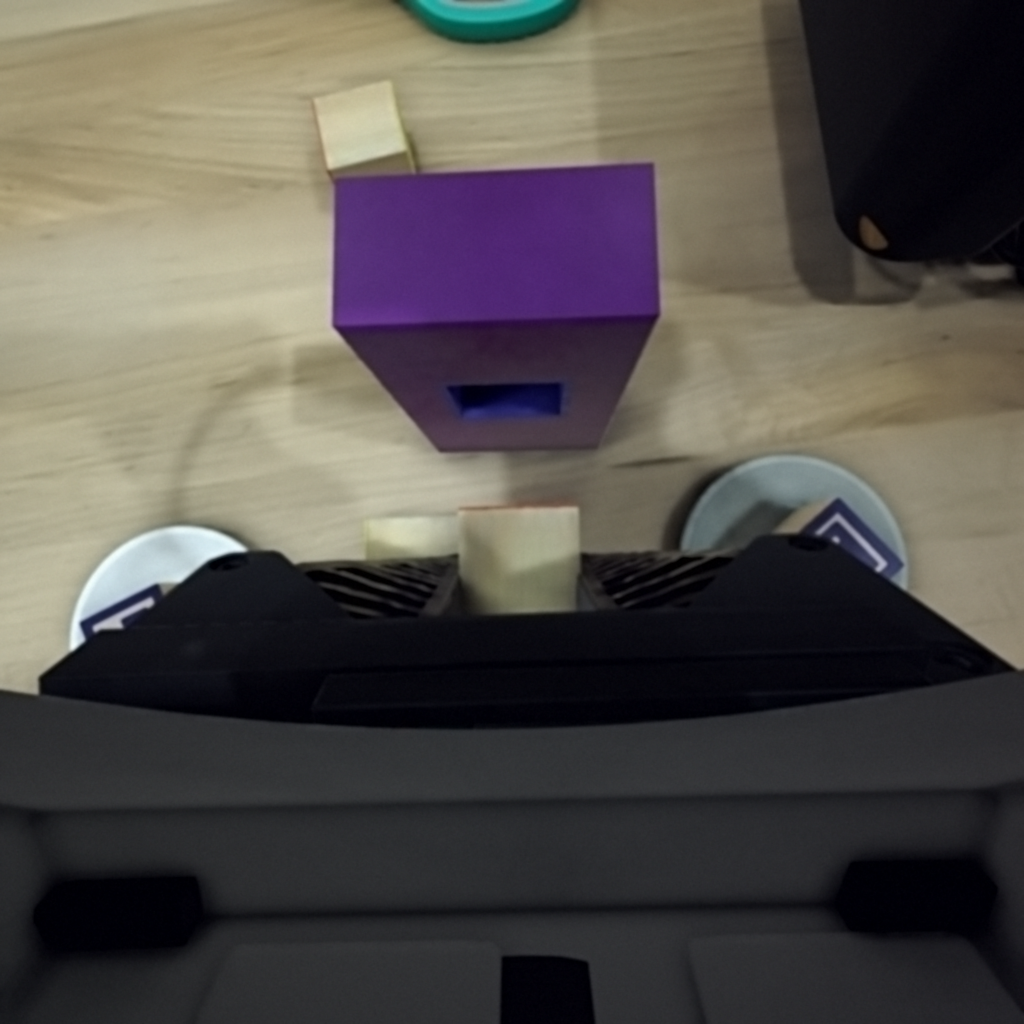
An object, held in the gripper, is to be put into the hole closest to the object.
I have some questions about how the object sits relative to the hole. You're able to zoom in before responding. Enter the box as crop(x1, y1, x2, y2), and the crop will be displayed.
crop(380, 320, 760, 700)
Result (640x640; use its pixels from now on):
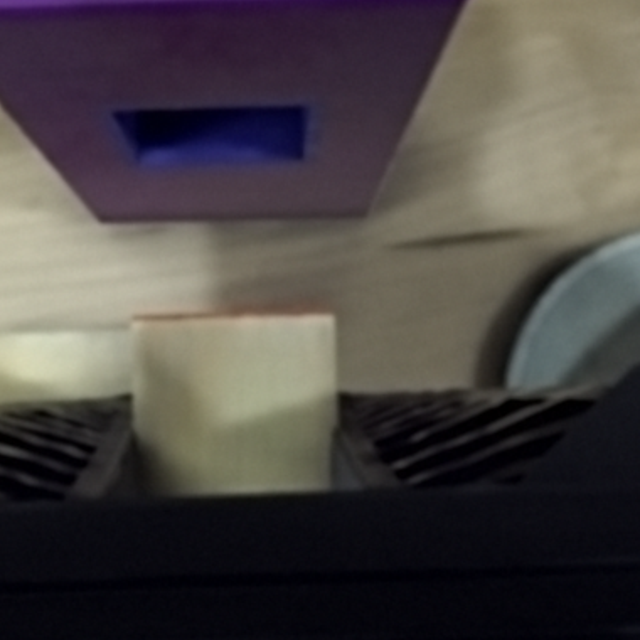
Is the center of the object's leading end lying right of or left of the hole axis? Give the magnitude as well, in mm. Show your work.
Leading end at (232, 321), hole at (216, 137)
Gap along the axis ≈ 30.7 mm
Pushed straight in, it lands at (229, 131)
Its miss has a component of 13.8 px right
Scale that way ≈ 6.15 px/mm
Offset = 13.8 / 6.15 = 2.2 mm
Answer: Right, 2.2 mm
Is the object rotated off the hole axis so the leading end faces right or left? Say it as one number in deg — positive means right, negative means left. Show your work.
Leading end at (232, 321)
20 mm back along its center line: (236, 449)
If it were straight, that would be at (234, 449)
The difference has a component of 1.9 px right
At about 6.43 px/mm, that's 1.9 / 6.43 = 0.3 mm
Its back end leans asin(0.3 / 20) = 1° that way, so its leading end points left
Answer: -1
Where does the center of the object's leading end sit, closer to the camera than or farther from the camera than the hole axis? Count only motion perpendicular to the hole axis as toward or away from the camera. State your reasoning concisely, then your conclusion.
Leading end at (232, 321), hole at (216, 137)
Gap along the axis ≈ 30.7 mm
Pushed straight in, it lands at (229, 131)
Its miss has a component of 6.2 px closer to the camera
Scale that way ≈ 1.87 px/mm
Offset = 6.2 / 1.87 = 3.3 mm
Answer: Closer
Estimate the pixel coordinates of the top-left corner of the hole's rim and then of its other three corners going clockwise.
(110, 110), (311, 105), (304, 160), (138, 165)
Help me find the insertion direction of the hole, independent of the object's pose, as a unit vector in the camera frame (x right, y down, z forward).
[-0.01, -0.99, 0.11]
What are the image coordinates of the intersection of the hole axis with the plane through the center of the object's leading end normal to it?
(218, 323)
